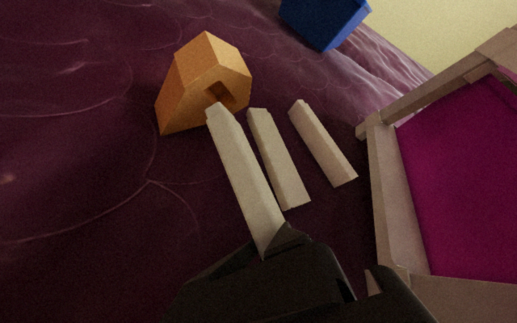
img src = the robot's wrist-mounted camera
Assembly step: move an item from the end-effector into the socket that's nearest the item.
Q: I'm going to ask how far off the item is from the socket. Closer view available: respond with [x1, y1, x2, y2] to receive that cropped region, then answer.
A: [130, 0, 420, 290]
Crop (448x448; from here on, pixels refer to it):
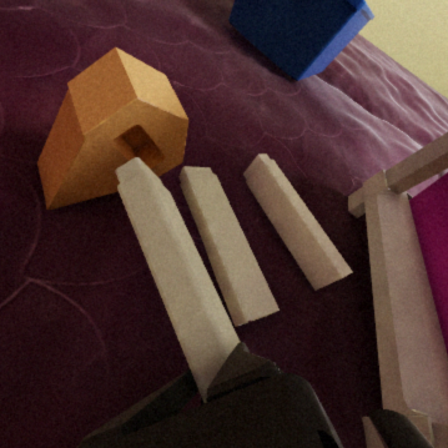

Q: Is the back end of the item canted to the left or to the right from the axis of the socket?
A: right

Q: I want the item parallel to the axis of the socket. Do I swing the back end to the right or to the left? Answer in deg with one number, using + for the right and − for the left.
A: -2

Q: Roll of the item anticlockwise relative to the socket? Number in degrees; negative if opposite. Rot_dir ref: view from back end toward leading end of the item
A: -1

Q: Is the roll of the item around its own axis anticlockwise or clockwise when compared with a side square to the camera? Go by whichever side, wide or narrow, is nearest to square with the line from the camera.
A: anticlockwise

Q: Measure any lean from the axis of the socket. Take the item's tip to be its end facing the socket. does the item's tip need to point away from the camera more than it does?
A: yes

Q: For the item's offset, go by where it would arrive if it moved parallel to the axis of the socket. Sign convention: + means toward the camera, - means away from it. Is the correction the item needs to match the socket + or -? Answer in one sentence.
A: The correction is -.
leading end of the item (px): (139, 176)
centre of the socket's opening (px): (140, 151)
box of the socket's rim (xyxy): [109, 122, 167, 173]
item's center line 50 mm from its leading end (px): (170, 245)
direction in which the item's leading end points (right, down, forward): [-0.41, -0.87, 0.26]
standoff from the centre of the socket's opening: 25.0 mm
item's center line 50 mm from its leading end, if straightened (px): (165, 244)
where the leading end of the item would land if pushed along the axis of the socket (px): (128, 147)
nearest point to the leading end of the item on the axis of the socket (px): (152, 179)
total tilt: 5 deg
